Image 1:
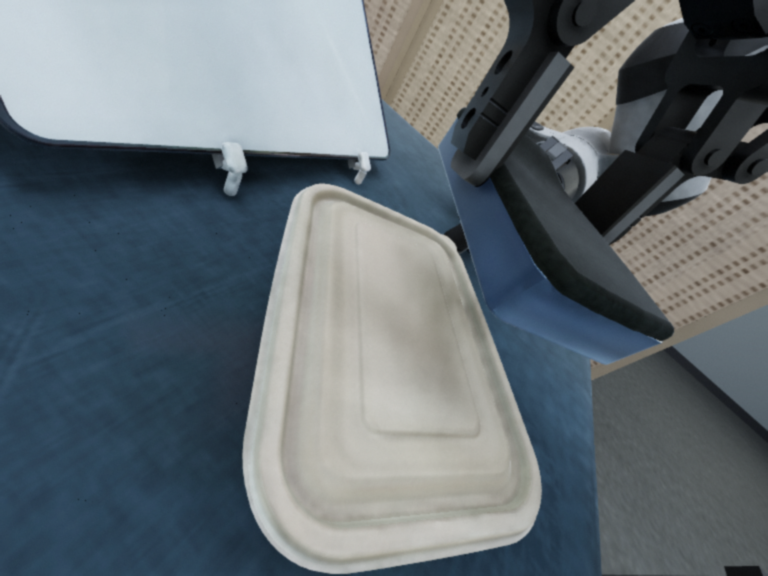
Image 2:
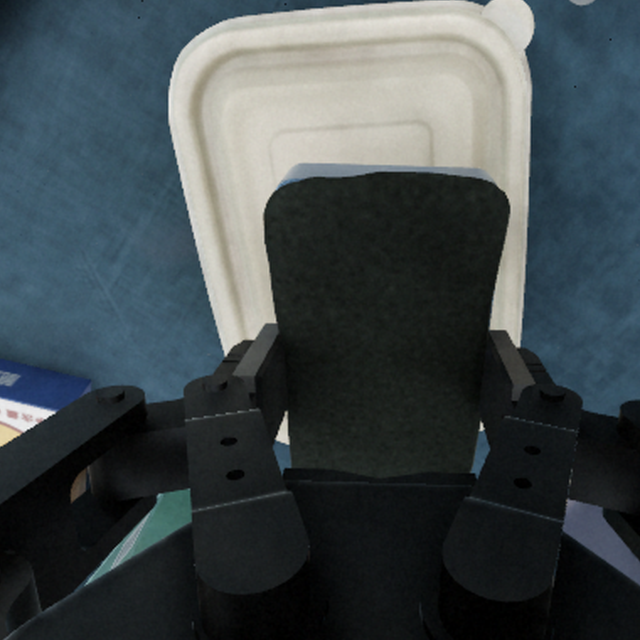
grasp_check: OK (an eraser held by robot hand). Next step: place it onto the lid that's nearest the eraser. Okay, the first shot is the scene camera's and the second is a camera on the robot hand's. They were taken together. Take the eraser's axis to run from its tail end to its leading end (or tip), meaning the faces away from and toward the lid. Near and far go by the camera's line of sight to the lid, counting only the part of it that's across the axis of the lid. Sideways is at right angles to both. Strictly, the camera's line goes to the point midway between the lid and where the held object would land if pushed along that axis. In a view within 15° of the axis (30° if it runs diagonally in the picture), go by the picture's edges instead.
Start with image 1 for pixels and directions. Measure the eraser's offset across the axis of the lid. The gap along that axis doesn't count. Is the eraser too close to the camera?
No.
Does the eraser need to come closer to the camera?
Yes.
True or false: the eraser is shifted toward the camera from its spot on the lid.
False
